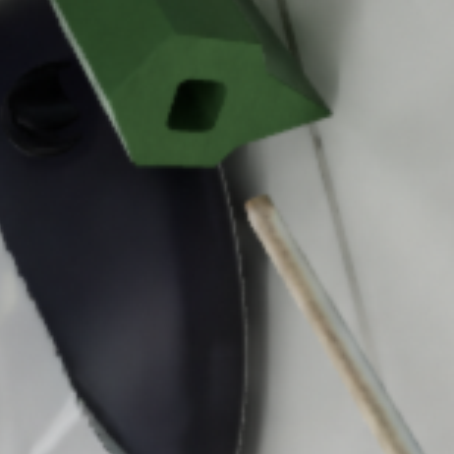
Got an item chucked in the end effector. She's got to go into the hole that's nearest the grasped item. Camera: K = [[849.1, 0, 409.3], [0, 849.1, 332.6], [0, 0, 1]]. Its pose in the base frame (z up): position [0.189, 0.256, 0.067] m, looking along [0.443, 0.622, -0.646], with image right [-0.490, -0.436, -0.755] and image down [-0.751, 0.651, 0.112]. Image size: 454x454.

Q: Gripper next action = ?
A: Turn the item 27° clockwise, as seen from its tail end. Then slide it straight in.
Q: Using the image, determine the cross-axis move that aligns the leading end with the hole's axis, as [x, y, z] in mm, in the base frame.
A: [0.0, -0.2, 0.3]
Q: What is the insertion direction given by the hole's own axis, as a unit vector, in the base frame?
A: [1.00, 0.00, 0.00]
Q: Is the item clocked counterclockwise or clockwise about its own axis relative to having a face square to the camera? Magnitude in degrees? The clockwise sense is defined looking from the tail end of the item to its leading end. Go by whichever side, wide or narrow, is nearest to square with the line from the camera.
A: Unclear from this view: somewhere between 33° clockwise and 4° clockwise. A closer look or another angle would help.
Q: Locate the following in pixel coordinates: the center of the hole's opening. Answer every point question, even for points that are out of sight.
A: [197, 106]
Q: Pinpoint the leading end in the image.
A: [259, 208]
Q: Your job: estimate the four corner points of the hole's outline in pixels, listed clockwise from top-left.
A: [180, 77], [230, 82], [212, 132], [163, 130]
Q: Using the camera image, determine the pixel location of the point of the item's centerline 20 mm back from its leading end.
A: [313, 300]
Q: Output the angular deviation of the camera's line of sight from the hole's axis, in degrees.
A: 44
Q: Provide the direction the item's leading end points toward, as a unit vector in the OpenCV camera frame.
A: [-0.48, -0.75, 0.46]
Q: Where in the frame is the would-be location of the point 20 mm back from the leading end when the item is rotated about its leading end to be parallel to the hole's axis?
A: [314, 300]
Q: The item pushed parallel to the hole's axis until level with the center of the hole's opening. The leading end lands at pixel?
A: [198, 107]
